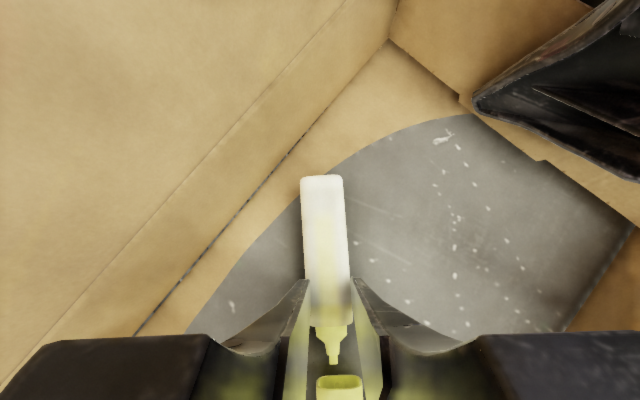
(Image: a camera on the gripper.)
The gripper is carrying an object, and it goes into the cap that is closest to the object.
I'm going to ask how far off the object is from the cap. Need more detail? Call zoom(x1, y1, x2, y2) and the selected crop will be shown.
zoom(290, 270, 420, 400)
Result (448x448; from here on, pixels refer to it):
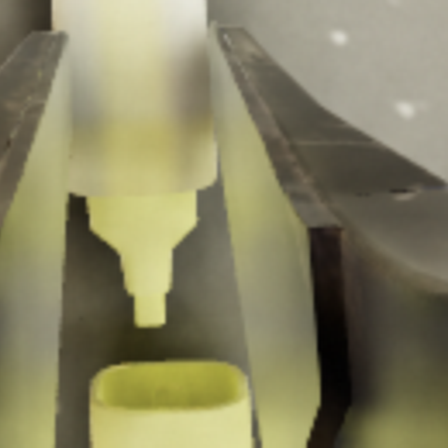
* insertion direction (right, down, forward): [0.06, 0.99, -0.16]
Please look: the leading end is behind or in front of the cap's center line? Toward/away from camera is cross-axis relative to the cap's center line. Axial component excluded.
behind
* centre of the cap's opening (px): (168, 385)
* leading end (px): (150, 323)
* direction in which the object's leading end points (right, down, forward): [0.07, 1.00, -0.01]
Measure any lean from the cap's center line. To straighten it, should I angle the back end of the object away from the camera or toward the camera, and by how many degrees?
Away from the camera, 9 degrees
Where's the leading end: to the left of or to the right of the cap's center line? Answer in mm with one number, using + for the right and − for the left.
-2.1
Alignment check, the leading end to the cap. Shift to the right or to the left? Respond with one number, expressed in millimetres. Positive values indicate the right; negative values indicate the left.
2.1
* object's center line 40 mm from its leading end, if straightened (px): (134, 54)
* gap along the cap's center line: 7.9 mm
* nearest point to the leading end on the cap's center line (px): (164, 328)
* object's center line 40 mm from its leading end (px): (132, 63)
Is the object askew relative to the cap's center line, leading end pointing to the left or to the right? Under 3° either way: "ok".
ok
